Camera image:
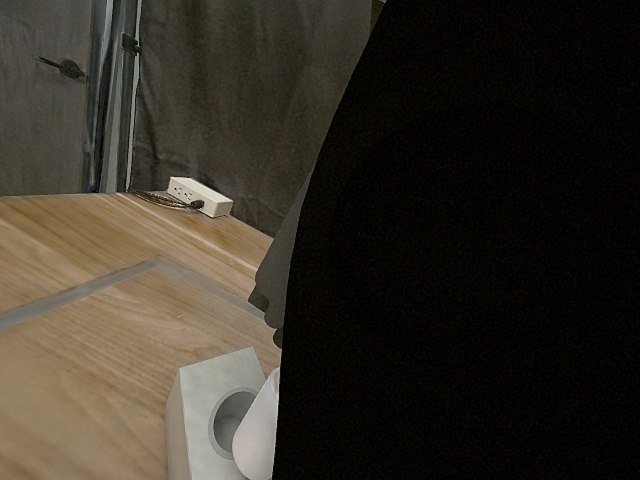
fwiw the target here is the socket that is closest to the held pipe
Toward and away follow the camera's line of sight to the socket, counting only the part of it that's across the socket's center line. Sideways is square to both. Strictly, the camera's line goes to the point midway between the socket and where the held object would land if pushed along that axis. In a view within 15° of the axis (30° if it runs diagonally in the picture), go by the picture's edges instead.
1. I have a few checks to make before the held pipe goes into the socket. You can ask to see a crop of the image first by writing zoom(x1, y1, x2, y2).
zoom(170, 320, 330, 480)
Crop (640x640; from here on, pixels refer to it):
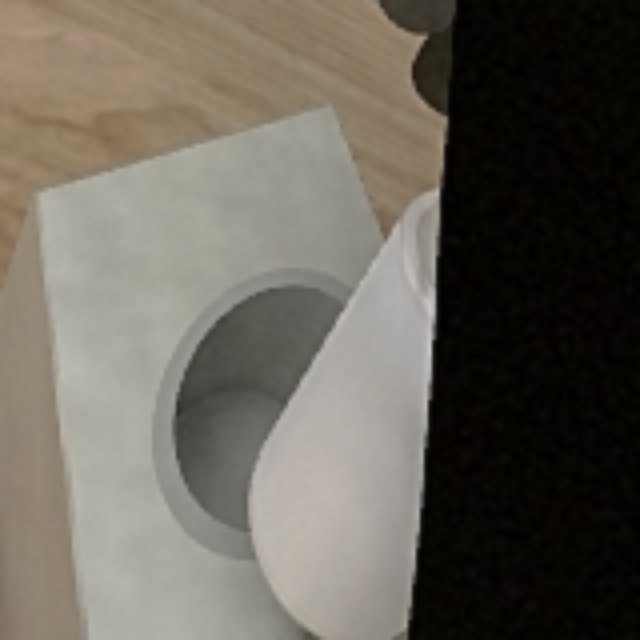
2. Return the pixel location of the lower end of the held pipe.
(347, 513)
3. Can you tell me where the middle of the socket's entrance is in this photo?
(282, 395)
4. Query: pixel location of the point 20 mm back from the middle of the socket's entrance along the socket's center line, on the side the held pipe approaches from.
(318, 331)
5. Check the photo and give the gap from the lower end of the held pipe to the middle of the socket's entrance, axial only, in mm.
10 mm
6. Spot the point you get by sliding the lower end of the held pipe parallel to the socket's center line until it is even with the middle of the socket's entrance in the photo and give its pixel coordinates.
(326, 543)
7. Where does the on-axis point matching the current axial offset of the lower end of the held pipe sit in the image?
(299, 365)
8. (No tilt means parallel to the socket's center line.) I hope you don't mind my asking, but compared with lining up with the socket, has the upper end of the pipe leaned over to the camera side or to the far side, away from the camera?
Far side
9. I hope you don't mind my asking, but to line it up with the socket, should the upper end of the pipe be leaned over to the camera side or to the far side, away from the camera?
Camera side
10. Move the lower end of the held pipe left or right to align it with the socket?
Left
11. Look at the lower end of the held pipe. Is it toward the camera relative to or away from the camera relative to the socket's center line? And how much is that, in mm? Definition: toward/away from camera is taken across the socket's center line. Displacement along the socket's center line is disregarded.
Toward, 10 mm
